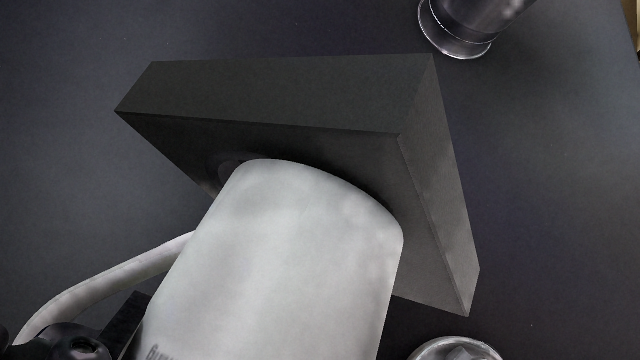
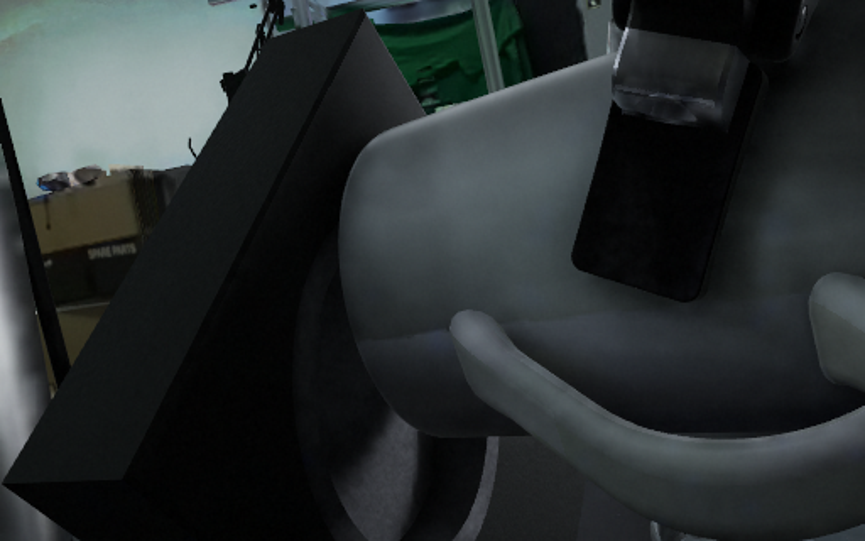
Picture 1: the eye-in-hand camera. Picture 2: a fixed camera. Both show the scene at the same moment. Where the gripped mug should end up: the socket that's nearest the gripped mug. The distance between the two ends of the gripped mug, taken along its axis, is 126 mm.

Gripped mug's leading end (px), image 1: (318, 209)
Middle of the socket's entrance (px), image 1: (292, 208)
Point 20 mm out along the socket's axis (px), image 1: (273, 248)
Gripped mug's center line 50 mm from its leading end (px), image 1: (265, 335)
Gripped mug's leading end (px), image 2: (423, 282)
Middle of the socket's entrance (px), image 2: (413, 391)
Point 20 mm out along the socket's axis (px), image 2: (491, 385)
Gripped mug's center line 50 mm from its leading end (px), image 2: (630, 248)
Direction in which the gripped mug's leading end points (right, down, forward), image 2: [-0.87, 0.15, 0.47]
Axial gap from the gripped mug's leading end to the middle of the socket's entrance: 3 mm
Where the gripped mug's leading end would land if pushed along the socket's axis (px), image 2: (410, 284)
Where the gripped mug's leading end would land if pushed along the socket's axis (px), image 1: (321, 202)
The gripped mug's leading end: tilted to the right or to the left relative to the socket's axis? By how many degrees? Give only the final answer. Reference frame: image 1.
Left, 1°
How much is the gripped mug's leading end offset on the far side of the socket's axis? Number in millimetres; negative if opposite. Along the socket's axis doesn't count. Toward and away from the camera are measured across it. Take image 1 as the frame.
-23
